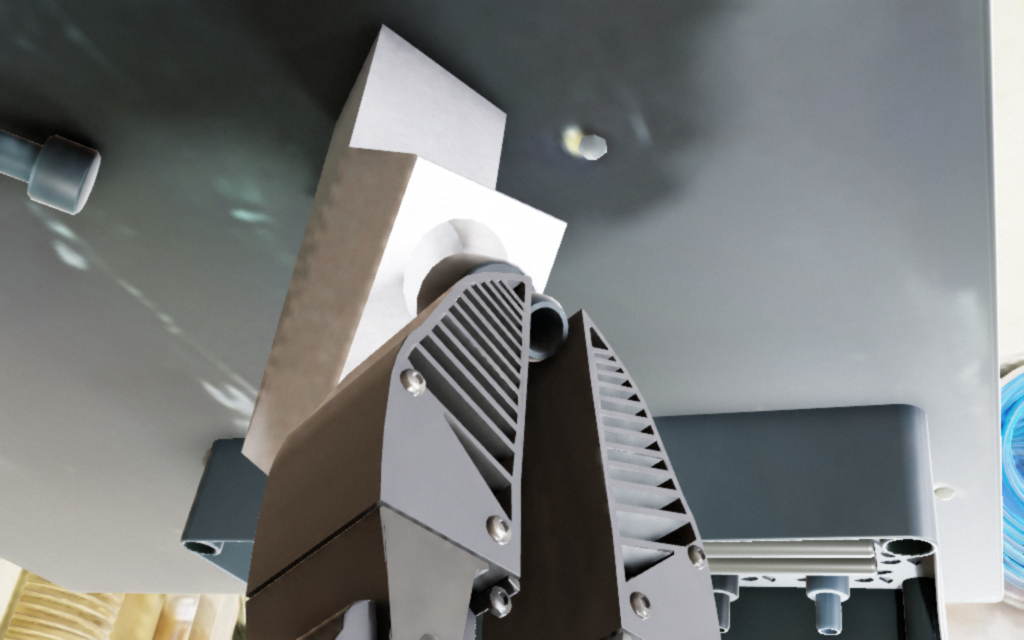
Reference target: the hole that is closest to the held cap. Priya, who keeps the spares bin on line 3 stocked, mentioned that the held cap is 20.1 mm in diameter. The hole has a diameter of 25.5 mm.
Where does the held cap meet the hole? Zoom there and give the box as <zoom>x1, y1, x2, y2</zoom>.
<zoom>340, 110, 660, 430</zoom>
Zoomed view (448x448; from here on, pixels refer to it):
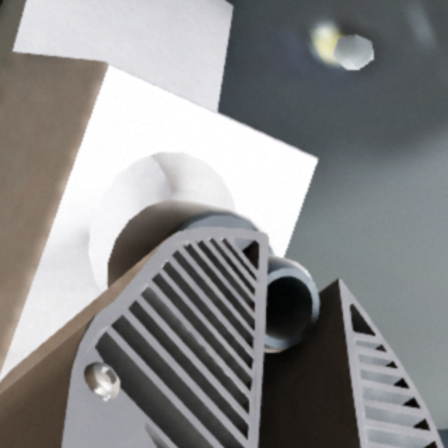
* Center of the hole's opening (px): [166, 238]
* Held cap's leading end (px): [170, 270]
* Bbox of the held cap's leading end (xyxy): [104, 198, 232, 340]
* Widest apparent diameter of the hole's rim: 175 px
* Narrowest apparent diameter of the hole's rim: 146 px
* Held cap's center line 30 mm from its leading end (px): [280, 307]
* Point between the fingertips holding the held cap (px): [229, 320]
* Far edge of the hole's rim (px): [233, 260]
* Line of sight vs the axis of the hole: 33°
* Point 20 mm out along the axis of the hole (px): [242, 261]
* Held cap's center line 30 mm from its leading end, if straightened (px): [297, 312]
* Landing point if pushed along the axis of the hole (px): [138, 259]

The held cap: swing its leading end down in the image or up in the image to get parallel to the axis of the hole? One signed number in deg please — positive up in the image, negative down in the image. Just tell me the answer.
0

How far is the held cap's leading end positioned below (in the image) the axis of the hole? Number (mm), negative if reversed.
4

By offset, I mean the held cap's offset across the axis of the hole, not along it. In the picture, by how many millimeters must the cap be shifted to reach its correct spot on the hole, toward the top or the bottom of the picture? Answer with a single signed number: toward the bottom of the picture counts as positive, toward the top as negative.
-4 mm

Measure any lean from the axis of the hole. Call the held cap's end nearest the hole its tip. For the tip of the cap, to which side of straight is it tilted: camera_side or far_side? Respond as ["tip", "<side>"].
["tip", "far_side"]

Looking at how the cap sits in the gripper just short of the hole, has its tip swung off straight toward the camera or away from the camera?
Its tip has swung 5° away from the camera.

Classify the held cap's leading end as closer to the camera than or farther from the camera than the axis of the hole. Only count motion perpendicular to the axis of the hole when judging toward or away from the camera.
Closer
